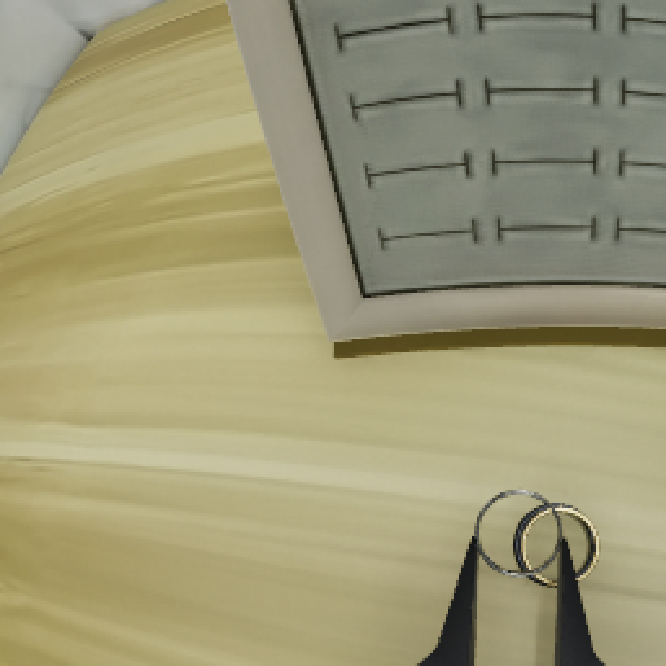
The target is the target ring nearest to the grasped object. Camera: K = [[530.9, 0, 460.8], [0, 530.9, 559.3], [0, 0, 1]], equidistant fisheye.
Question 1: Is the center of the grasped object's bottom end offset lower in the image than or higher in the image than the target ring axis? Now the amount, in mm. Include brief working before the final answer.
Leading end at (518, 532), target ring at (561, 546)
Gap along the axis ≈ 14.0 mm
Pushed straight on, it lands at (517, 536)
Its miss has a component of 10.1 px up in the image
Scale that way ≈ 3.76 px/mm
Offset = 10.1 / 3.76 = 2.7 mm
Answer: higher, 2.7 mm

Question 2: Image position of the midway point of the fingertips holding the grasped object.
(518, 533)

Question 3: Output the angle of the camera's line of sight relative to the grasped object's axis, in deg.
10 degrees

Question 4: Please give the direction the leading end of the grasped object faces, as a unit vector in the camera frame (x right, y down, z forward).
[0.11, -0.22, 0.97]

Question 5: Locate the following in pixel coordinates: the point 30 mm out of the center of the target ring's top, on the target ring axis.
(574, 539)

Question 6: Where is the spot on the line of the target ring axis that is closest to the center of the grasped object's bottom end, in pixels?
(566, 543)

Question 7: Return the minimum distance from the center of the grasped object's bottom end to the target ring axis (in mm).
11.8 mm
